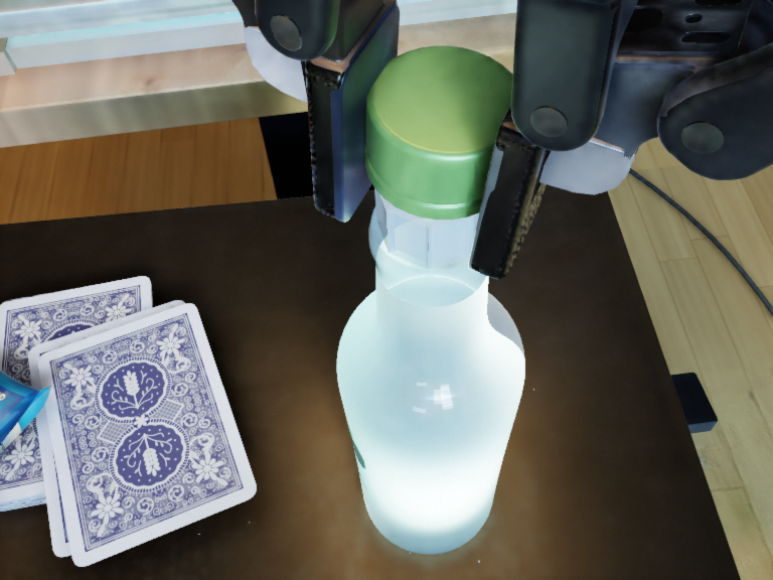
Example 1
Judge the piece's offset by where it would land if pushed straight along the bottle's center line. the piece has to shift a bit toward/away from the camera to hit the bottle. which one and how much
toward, 3.2 mm
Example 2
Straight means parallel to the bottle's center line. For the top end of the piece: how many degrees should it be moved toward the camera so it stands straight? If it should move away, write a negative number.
-3.0°
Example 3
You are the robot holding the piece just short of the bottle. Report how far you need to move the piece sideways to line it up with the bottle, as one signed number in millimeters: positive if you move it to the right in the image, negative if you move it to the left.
-0.9 mm
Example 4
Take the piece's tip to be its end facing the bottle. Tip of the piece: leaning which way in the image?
Left
